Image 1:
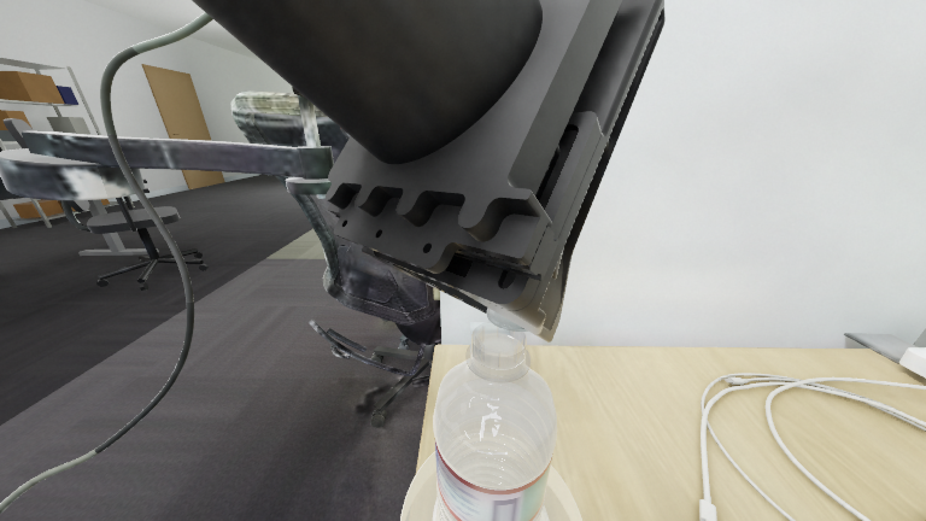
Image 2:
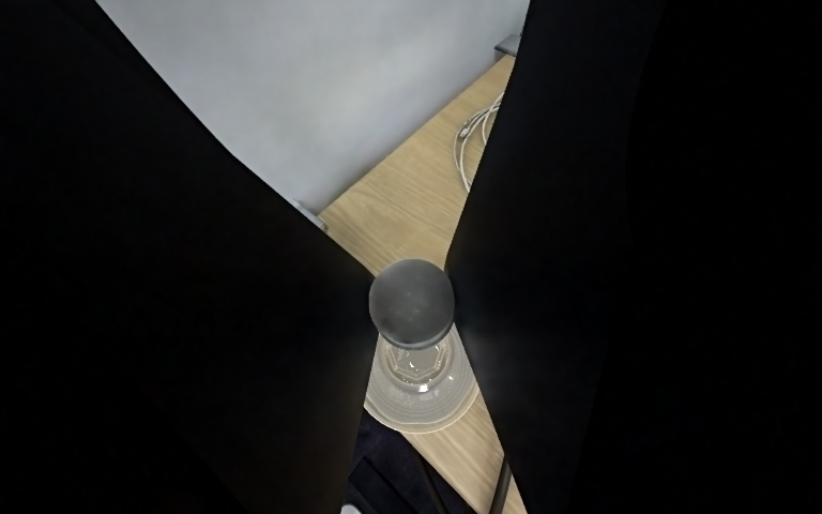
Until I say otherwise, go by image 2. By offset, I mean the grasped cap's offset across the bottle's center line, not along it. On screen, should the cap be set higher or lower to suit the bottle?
lower

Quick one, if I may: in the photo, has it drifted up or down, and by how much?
Up, 12.2 mm

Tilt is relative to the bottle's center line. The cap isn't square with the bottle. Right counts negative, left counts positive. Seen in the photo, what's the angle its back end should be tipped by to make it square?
-4°

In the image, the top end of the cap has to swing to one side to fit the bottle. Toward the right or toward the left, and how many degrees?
Toward the right, 4°
